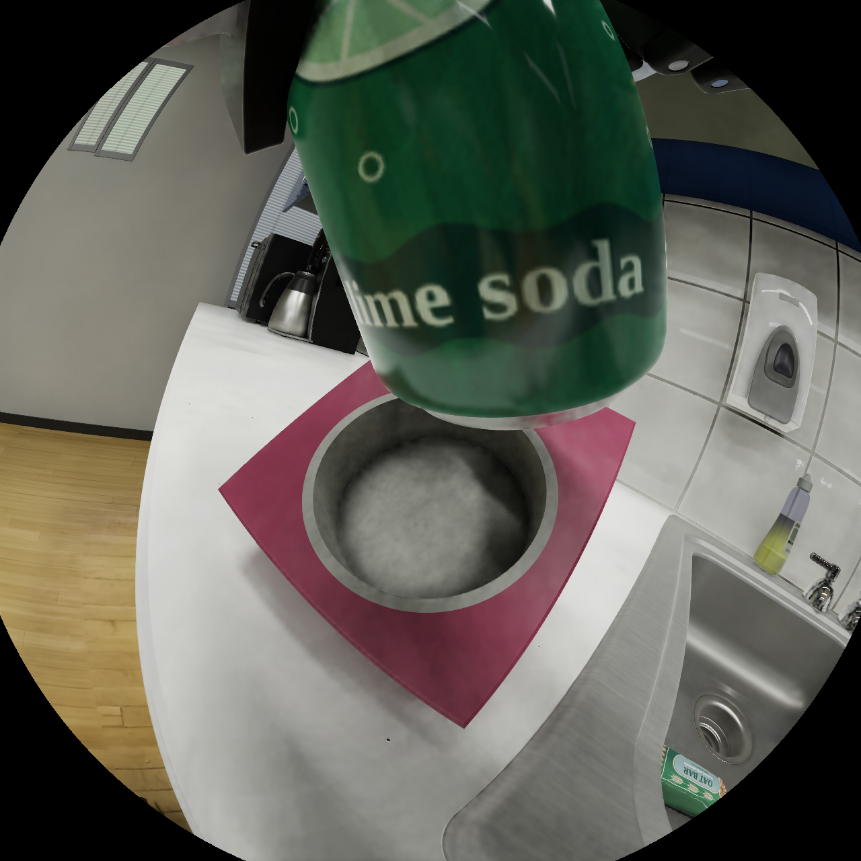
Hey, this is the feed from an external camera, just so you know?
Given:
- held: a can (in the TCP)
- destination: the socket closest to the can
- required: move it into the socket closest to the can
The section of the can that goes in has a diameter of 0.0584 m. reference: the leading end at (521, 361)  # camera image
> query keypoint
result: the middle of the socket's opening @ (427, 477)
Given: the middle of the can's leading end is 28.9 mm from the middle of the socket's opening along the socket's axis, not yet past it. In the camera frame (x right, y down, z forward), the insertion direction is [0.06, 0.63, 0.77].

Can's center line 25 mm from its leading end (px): (500, 242)
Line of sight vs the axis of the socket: 31°
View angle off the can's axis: 64°
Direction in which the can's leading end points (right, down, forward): [0.26, 0.78, 0.57]
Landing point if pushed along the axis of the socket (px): (505, 443)
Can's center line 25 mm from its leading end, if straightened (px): (537, 248)
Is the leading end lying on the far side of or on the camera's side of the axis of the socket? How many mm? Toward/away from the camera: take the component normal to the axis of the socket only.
12.6 mm to the far side
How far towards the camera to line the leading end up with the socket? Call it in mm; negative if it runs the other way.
12.6
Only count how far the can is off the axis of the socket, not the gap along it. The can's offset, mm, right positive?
20.2 mm
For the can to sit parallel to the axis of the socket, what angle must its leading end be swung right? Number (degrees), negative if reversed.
-13
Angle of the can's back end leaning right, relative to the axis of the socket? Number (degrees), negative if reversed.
-13
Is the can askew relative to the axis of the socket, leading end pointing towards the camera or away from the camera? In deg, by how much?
13° towards
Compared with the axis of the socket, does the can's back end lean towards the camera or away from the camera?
Away
